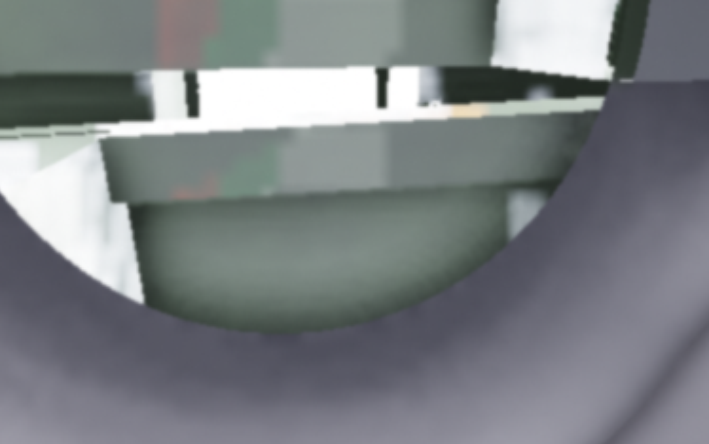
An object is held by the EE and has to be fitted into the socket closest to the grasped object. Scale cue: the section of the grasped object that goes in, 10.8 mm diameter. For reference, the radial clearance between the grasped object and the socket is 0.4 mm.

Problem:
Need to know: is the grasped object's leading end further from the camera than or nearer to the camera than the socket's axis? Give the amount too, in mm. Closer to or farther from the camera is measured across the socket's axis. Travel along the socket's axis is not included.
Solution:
nearer, 4.4 mm
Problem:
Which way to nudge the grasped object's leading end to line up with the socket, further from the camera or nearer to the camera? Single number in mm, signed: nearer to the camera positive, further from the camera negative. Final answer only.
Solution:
-4.4
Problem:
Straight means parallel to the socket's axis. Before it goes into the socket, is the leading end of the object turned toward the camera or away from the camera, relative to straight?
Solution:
toward
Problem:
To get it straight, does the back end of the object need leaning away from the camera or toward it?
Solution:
Toward the camera
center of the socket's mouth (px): (313, 69)
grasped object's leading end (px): (283, 70)
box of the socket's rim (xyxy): [294, 55, 331, 83]
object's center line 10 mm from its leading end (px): (284, 98)
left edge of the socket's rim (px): (294, 71)
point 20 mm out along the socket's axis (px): (318, 118)
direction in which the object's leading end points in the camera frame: [-0.07, -0.90, 0.42]
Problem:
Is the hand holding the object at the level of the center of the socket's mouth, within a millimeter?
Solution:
no
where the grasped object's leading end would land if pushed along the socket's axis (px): (282, 60)
